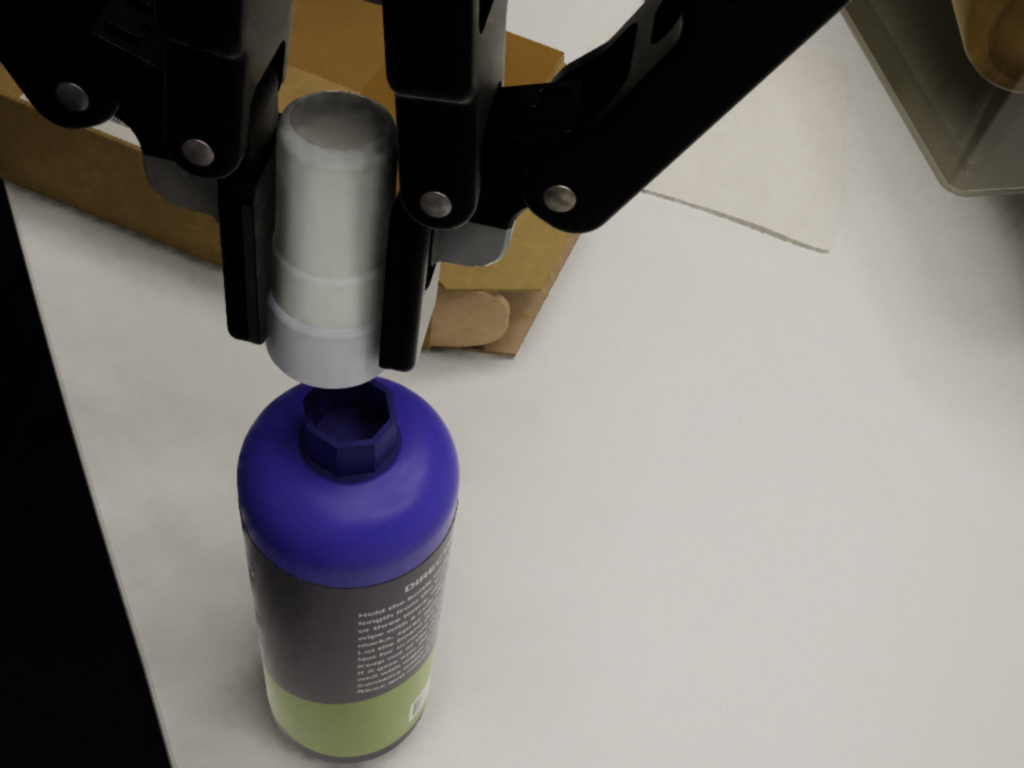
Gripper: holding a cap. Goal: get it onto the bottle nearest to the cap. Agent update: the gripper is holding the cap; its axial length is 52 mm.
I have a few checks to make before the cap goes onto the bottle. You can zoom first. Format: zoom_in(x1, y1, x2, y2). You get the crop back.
zoom_in(30, 0, 610, 580)
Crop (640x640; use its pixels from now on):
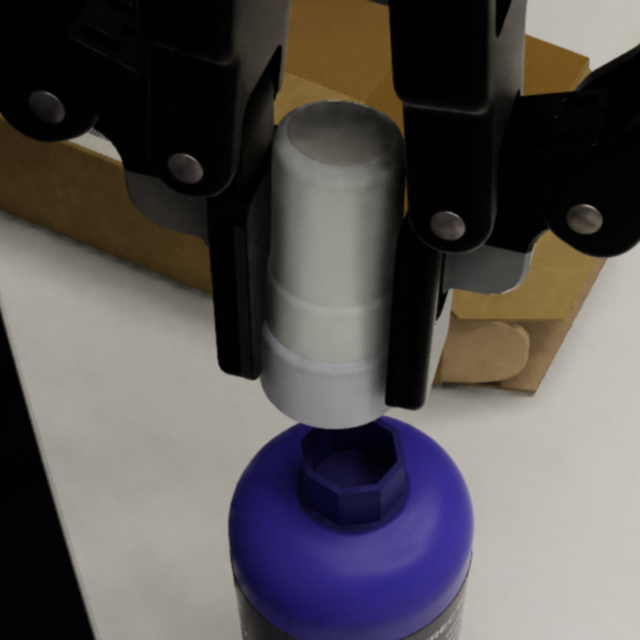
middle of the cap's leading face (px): (333, 376)
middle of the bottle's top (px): (353, 450)
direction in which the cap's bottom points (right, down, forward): [-0.14, 0.65, 0.75]
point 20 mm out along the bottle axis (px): (353, 384)
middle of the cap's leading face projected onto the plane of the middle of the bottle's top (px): (334, 444)
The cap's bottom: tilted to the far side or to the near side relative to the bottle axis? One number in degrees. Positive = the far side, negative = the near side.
-4
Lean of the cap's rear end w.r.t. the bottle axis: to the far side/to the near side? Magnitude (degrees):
far side, 4 deg
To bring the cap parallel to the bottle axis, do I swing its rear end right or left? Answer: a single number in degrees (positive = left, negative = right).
+2
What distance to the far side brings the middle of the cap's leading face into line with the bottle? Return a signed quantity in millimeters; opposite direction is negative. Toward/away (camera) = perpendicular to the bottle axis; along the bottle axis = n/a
-1.5
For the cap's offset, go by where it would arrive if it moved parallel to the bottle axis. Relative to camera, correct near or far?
Near
